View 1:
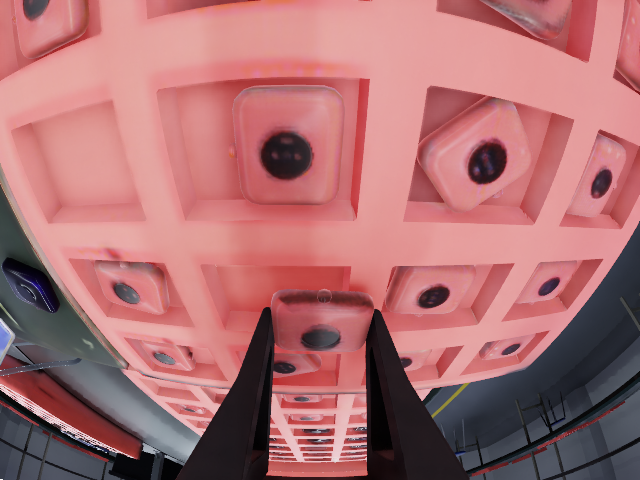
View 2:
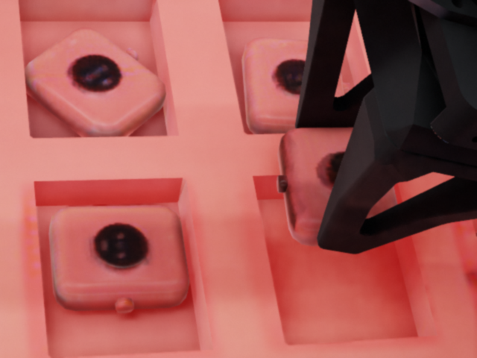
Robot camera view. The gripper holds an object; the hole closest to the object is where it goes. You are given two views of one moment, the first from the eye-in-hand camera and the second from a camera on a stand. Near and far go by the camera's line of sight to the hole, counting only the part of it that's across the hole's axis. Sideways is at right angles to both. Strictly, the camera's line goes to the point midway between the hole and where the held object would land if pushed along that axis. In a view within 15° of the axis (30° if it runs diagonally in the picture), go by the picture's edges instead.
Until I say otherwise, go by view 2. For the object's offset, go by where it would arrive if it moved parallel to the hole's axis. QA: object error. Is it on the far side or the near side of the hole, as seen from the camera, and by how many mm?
Far side, 16.2 mm

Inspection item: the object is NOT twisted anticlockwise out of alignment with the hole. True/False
True

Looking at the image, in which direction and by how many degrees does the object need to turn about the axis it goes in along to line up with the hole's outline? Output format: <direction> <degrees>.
counterclockwise 3

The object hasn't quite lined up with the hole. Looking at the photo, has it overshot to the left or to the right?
It has overshot to the left.

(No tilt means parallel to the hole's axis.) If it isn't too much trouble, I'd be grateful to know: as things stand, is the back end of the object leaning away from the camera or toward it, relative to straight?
Toward

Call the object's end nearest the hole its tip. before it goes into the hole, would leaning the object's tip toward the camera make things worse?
no

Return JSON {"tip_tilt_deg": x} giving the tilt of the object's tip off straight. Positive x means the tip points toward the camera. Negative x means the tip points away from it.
{"tip_tilt_deg": -2}

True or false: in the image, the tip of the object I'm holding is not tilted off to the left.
True

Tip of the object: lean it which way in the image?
Left
